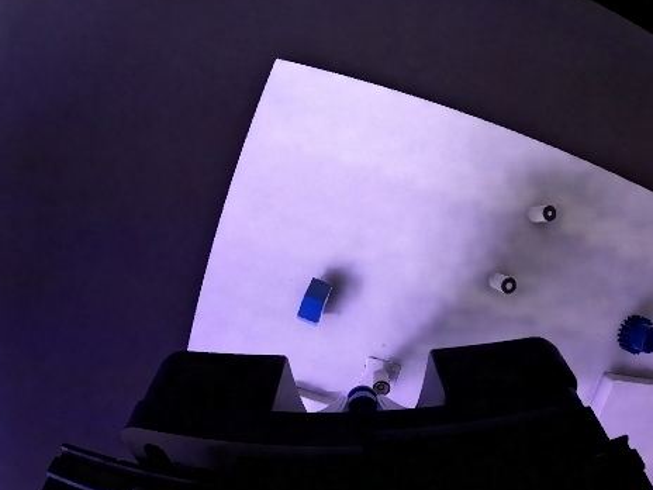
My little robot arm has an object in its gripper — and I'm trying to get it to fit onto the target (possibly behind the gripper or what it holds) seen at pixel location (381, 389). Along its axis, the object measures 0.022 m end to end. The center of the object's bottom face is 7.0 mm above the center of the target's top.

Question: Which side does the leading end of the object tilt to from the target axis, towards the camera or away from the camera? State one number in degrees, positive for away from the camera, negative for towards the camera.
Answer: 7.5

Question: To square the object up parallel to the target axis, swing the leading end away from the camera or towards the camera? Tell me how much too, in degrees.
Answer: Towards, 7.5°

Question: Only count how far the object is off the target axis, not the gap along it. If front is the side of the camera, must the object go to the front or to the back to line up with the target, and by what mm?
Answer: To the front, 1.8 mm.

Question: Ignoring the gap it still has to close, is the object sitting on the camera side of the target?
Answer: No
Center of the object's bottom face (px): (362, 400)
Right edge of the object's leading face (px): (379, 398)
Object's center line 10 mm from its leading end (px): (363, 407)
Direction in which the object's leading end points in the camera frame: [-0.02, 0.18, 0.98]
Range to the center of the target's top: 18.3 cm
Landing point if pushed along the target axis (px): (362, 393)
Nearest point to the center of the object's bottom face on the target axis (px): (382, 395)
